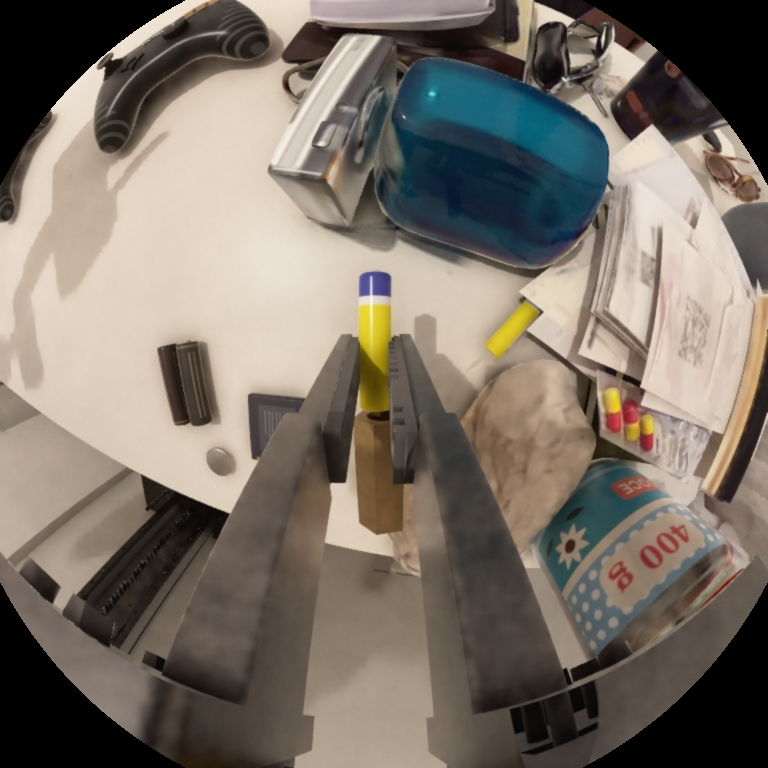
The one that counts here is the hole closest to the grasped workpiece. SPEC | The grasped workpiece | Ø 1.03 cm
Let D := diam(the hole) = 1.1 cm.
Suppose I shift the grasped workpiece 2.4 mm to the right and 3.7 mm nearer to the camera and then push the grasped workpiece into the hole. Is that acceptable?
No. That move goes the wrong way. Swing the grasped workpiece's tail end 4° nearer to the camera, pivoting on its leading end. Shift the grasped workpiece 2.4 mm to the right and 3.7 mm further from the camera. Then guide it straight in.
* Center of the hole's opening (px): (382, 415)
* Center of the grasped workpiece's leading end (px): (375, 409)
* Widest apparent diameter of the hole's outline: 32 px
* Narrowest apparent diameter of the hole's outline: 10 px
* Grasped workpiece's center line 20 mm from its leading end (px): (375, 346)
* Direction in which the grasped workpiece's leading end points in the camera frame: [0.00, 0.99, 0.15]

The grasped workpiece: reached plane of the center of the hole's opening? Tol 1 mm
No
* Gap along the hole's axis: 3.4 mm
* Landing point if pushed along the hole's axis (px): (375, 419)
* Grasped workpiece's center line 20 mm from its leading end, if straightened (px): (374, 346)
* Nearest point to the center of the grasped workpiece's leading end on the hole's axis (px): (382, 405)
